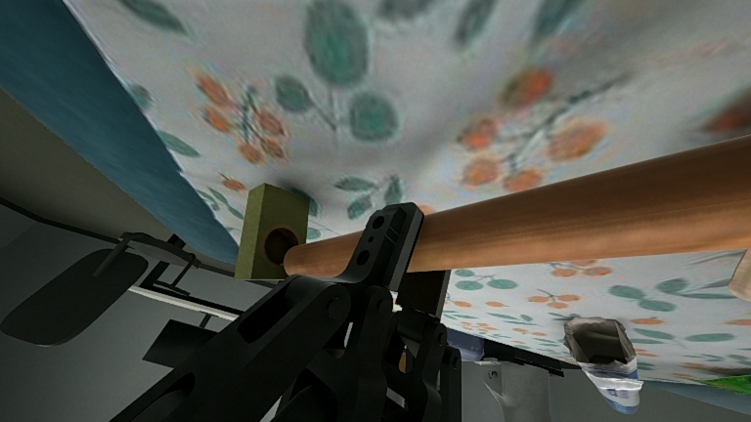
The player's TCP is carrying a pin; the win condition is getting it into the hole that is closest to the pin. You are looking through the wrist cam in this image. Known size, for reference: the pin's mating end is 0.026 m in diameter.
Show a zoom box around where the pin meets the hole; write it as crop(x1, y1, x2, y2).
crop(210, 170, 370, 330)
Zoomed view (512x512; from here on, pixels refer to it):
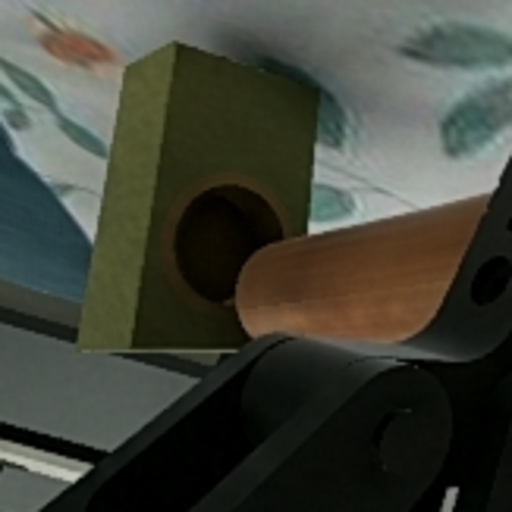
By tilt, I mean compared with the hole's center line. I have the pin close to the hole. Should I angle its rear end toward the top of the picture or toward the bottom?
Bottom
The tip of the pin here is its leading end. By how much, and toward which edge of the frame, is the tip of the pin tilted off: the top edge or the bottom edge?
2° toward the bottom edge
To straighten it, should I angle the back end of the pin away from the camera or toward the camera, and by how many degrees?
Away from the camera, 4 degrees
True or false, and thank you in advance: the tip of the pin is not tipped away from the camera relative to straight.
False
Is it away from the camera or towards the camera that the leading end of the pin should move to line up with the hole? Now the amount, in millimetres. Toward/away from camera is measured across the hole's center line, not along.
towards, 6.1 mm
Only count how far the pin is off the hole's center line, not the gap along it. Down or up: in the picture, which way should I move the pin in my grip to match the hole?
up
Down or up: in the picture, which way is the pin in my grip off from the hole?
down
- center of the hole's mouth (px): (233, 243)
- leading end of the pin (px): (282, 295)
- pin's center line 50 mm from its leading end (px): (416, 273)
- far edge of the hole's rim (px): (285, 237)
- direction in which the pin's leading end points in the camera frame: [-0.75, 0.23, 0.62]
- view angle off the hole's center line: 31°
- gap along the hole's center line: 9.4 mm
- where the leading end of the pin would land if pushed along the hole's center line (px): (260, 297)
